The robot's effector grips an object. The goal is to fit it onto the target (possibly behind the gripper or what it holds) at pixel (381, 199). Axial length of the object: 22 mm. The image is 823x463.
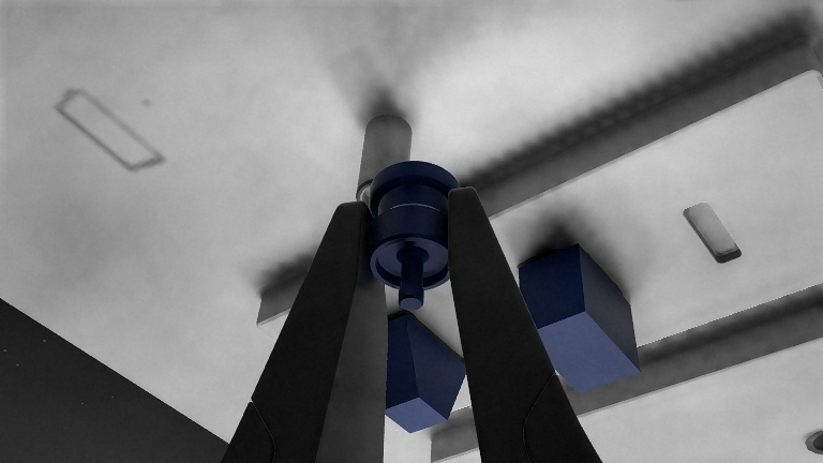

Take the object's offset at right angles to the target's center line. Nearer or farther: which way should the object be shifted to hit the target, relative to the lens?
Farther
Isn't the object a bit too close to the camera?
Yes
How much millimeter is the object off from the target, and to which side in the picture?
5.3 mm to the right
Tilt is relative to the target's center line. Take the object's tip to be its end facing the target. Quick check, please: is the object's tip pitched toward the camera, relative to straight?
Yes
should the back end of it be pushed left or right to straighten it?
left
